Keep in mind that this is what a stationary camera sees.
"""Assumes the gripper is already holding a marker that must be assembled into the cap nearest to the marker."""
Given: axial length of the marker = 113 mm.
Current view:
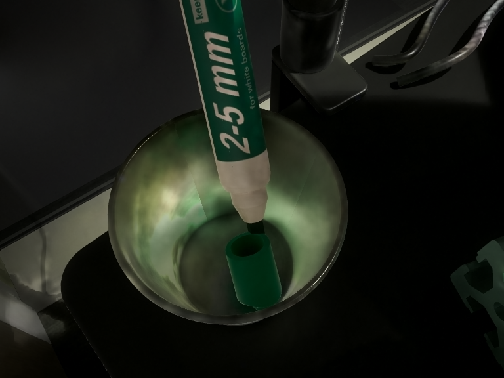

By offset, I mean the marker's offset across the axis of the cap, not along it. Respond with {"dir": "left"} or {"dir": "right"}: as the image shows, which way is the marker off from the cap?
{"dir": "right"}
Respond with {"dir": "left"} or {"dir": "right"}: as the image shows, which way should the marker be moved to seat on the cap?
{"dir": "left"}
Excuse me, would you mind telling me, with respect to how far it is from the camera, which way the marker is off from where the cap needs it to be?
Too near the camera
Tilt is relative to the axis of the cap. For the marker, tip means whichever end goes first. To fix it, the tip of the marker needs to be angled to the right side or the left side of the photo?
It needs to be angled to the right side.
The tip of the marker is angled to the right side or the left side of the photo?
It is angled to the left side.
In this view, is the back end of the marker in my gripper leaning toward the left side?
No
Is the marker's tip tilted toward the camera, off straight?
Yes.
